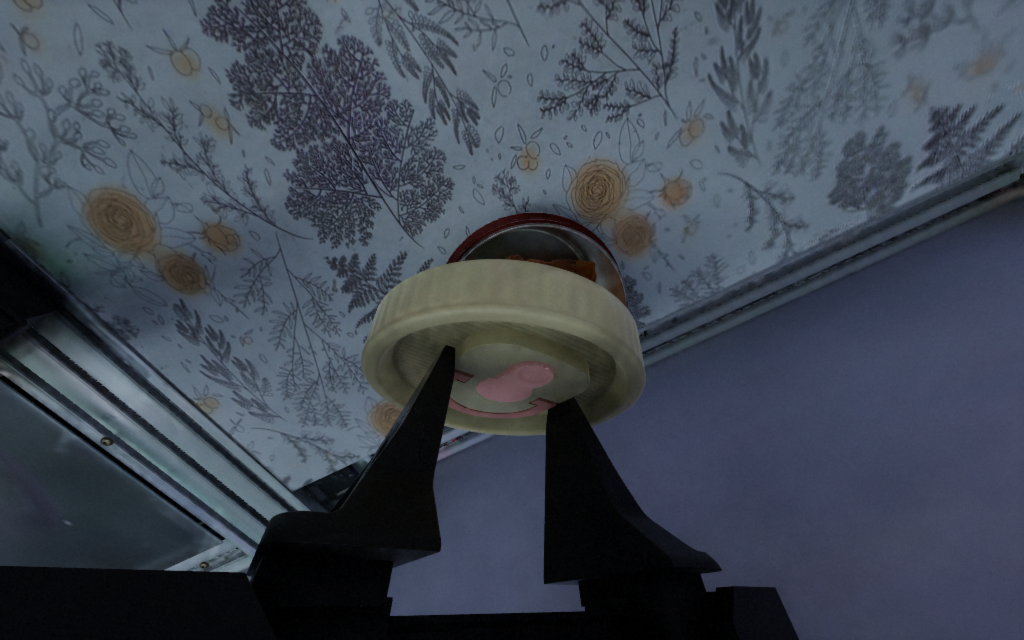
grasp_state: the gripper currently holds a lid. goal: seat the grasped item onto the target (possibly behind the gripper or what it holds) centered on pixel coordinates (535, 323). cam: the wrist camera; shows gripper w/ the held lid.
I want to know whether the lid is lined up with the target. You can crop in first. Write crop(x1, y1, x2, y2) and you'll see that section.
crop(240, 110, 710, 580)
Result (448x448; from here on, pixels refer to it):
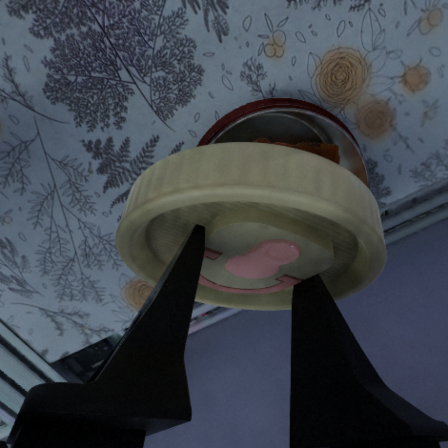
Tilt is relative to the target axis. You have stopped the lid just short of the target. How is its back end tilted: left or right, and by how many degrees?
Left, 14°
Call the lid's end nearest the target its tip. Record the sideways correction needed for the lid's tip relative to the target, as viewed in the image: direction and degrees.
Left, 14°
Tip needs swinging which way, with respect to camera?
Away from the camera.
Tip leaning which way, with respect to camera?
Toward the camera.
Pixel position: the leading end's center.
(253, 232)
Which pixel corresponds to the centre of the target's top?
(281, 203)
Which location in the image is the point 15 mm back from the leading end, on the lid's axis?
(250, 260)
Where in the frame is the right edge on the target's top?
(370, 179)
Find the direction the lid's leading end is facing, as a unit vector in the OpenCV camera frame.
[0.05, -0.80, 0.60]
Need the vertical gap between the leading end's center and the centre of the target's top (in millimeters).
33 mm
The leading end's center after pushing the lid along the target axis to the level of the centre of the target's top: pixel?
(249, 206)
